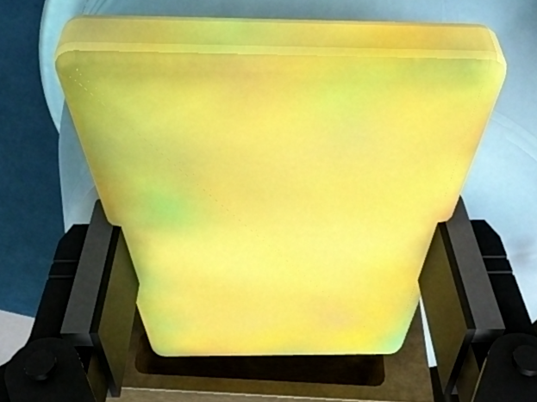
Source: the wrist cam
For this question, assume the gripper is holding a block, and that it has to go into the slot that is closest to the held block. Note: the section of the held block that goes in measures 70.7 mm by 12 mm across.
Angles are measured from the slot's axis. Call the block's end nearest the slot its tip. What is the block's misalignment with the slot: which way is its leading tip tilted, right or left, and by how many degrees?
Right, 3.2 degrees
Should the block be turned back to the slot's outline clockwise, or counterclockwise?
clockwise
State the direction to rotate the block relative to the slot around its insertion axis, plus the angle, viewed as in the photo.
clockwise, 2.3°
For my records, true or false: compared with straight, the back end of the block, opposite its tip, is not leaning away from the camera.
True
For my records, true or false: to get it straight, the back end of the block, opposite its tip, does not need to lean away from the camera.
False
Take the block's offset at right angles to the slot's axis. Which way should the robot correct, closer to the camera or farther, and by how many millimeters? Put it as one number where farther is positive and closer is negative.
-4 mm
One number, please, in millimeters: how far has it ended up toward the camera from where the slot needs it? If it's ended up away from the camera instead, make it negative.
-4 mm
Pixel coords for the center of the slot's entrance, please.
(261, 358)
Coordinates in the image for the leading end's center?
(275, 339)
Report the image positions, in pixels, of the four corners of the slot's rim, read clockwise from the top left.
(140, 331), (382, 344), (386, 387), (132, 373)
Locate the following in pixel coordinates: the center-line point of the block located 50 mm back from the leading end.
(278, 238)
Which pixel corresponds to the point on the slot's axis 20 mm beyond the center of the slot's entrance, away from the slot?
(265, 324)
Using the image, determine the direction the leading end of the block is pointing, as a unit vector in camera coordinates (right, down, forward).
[0.00, 0.60, 0.80]
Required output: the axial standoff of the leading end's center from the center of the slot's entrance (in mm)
5 mm
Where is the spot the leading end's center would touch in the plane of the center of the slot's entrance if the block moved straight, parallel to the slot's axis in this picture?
(274, 347)
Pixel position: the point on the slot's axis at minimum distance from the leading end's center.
(261, 350)
